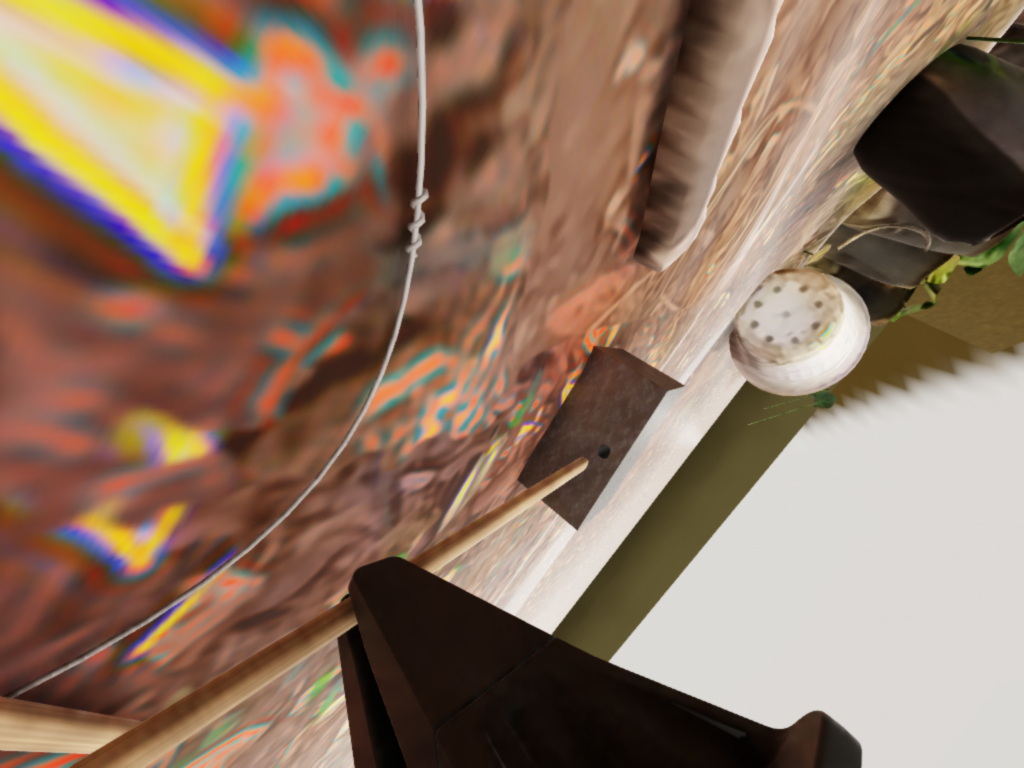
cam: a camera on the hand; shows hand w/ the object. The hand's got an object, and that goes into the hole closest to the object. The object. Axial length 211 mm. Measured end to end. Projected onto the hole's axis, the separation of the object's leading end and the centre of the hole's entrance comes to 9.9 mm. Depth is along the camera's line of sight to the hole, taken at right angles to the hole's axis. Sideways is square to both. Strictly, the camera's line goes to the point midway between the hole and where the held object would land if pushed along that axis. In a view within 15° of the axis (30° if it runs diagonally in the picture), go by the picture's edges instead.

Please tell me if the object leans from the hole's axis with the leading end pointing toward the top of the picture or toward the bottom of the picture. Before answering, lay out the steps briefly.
Leading end at (583,462)
50 mm back along its center line: (524,501)
If it were straight, that would be at (524,494)
The difference has a component of 6.0 px toward the bottom of the picture
At about 3.23 px/mm, that's 6.0 / 3.23 = 1.9 mm
Its back end leans asin(1.9 / 50) = 2° that way, so its leading end points toward the top of the picture
Answer: Up
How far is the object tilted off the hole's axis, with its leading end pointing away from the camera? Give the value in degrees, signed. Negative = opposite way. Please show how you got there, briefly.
If it were straight, the object would be seen about 25° from end-on
It's seen about 27° from end-on
Its back end leans 27 - 25 = 2° further from the camera, so its leading end points nearer to the camera
Answer: -2
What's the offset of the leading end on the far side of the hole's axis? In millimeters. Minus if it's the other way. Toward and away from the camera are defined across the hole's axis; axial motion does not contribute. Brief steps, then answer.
Leading end at (583,462), hole at (603,451)
Gap along the axis ≈ 9.9 mm
Pushed straight in, it lands at (592,458)
Its miss has a component of 13.4 px further from the camera
Scale that way ≈ 2.14 px/mm
Offset = 13.4 / 2.14 = 6.3 mm
Answer: 6.3
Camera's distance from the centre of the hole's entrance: 19.3 cm
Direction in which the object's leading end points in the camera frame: [0.52, -0.09, 0.85]
